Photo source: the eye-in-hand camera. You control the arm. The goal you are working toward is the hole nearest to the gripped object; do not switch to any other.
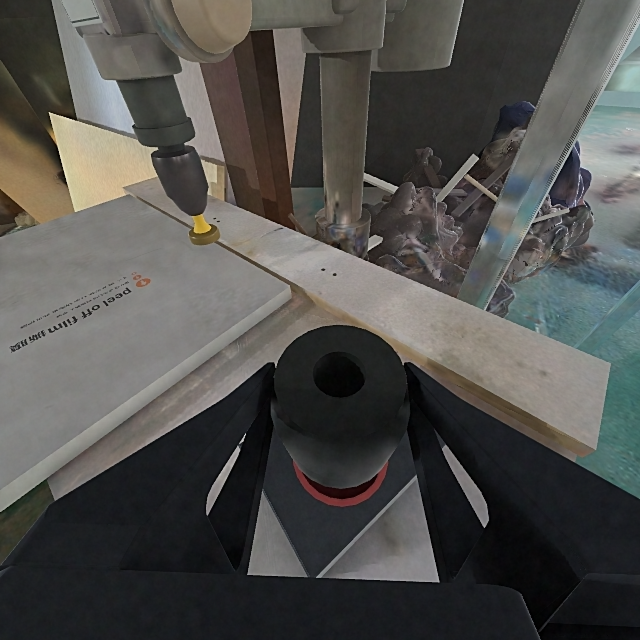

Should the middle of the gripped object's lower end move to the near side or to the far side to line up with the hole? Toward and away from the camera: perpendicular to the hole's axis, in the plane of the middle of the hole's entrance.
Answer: Far side

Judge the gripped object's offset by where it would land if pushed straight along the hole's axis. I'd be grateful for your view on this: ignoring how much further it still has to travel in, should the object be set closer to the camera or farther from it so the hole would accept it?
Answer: farther

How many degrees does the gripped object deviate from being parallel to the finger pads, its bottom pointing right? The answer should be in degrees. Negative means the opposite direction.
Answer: 0

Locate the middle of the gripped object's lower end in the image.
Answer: x=338, y=428

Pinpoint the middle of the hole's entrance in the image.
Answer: x=339, y=450

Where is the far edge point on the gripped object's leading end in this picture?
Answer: x=339, y=382

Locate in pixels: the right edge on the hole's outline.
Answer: x=382, y=452

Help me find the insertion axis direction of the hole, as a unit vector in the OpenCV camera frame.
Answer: [0.04, 0.69, 0.72]

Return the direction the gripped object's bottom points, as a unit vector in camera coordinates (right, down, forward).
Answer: [0.05, 0.69, 0.72]

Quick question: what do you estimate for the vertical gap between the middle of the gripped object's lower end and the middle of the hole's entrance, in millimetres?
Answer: 55.0 mm

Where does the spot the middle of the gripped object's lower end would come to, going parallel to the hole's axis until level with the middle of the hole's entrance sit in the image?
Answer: x=338, y=466
